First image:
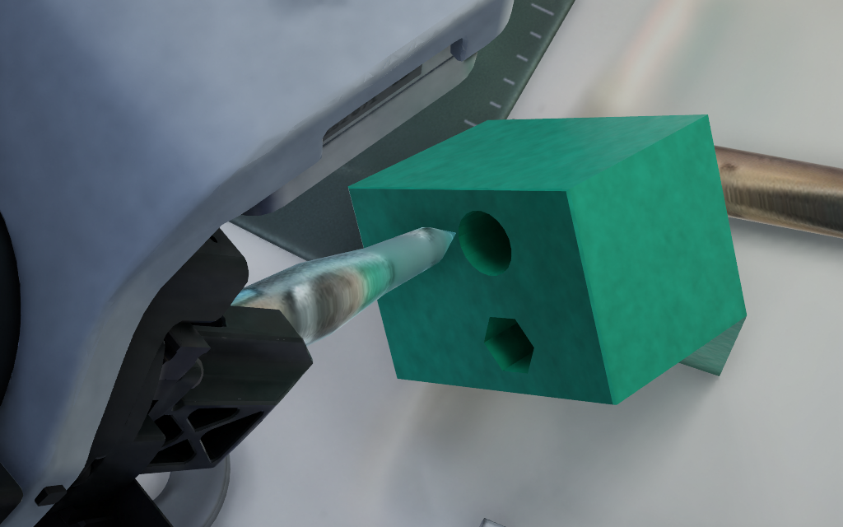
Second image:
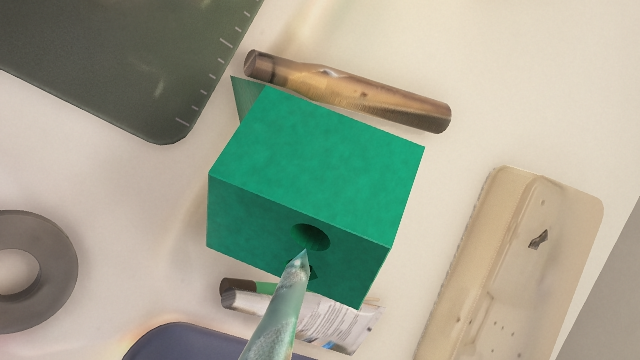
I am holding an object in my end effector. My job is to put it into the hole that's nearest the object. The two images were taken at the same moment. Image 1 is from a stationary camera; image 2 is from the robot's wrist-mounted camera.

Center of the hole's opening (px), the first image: [484, 243]
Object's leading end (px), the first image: [456, 232]
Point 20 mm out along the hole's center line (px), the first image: [421, 277]
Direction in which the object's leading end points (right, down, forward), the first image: [0.63, -0.30, 0.71]
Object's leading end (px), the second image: [305, 248]
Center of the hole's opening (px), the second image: [310, 237]
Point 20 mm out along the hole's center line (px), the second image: [288, 285]
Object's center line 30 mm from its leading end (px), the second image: [277, 327]
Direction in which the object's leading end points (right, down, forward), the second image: [0.26, -0.69, 0.68]
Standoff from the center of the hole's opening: 8 mm
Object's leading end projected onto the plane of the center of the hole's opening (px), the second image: [314, 229]
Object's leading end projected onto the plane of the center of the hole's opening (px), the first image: [480, 219]
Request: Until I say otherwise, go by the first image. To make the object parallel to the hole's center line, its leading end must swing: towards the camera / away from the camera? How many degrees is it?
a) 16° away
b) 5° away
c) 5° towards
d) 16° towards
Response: c
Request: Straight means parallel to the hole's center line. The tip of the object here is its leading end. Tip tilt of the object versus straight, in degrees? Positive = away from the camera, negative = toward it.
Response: +5°
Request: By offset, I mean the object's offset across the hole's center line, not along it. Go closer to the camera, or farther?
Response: Farther.
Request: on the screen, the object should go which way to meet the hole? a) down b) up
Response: a
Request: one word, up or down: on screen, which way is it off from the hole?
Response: up
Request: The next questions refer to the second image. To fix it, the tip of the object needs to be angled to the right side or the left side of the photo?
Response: It needs to be angled to the right side.
